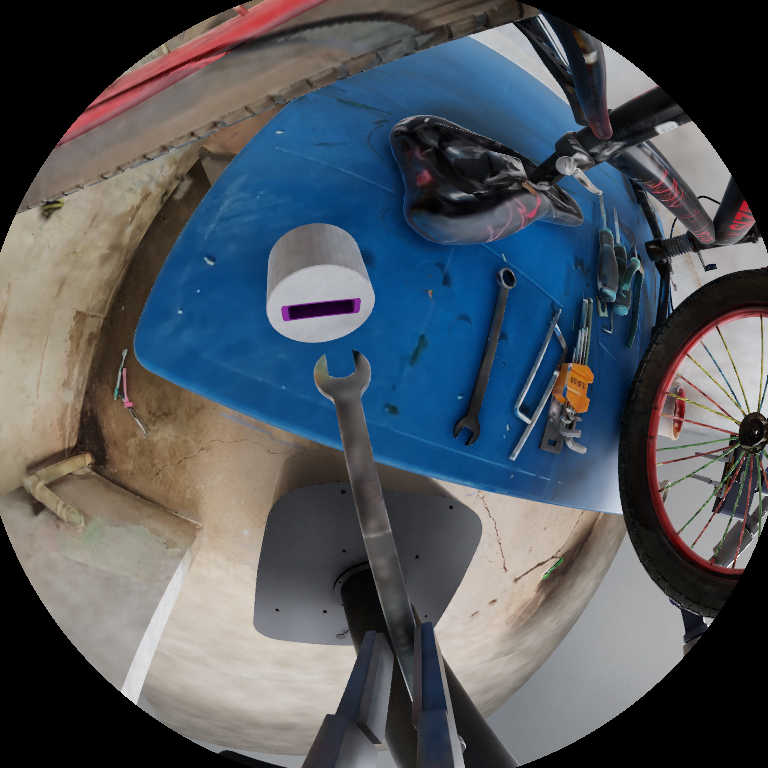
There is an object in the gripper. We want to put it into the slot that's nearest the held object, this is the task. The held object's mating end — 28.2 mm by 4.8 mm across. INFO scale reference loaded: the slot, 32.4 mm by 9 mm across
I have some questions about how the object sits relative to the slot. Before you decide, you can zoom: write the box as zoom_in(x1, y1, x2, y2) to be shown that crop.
zoom_in(80, 220, 420, 560)
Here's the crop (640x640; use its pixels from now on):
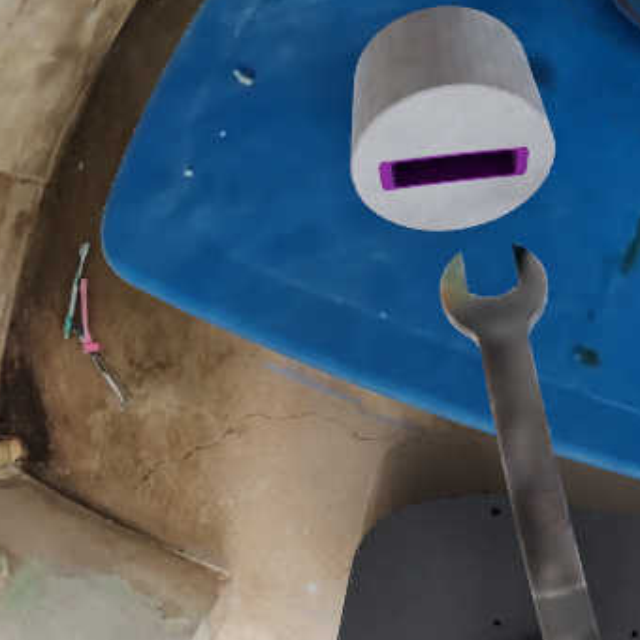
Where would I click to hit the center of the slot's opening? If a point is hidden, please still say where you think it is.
(454, 168)
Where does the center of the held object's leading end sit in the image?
(486, 250)
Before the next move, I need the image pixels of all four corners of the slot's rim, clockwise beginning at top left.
(389, 163), (518, 149), (515, 173), (393, 187)
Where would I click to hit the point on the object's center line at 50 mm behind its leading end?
(522, 429)
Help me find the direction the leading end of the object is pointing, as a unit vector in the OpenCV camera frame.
[-0.23, -0.88, 0.43]
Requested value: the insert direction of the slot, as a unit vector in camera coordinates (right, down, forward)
[-0.25, -0.86, 0.44]
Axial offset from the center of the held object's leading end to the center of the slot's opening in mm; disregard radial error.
13.2 mm
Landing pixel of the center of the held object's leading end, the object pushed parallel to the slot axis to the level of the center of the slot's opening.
(479, 213)
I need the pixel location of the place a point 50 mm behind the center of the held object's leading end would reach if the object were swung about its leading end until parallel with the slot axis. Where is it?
(525, 427)
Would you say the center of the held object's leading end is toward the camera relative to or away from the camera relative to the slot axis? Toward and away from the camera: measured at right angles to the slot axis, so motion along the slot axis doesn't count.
Away
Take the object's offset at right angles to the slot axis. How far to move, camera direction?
20.5 mm toward the camera.
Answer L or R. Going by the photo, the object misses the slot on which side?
R
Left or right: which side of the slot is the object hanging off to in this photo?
right
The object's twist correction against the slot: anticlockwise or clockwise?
The twist correction is clockwise.
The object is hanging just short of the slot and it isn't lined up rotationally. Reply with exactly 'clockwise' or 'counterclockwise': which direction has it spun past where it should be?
counterclockwise
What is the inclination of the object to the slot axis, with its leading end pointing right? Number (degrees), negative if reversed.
1.0
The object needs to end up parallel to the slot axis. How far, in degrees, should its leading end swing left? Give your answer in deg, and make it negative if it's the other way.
1.0
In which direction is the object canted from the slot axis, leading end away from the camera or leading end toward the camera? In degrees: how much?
Toward, 1.1°
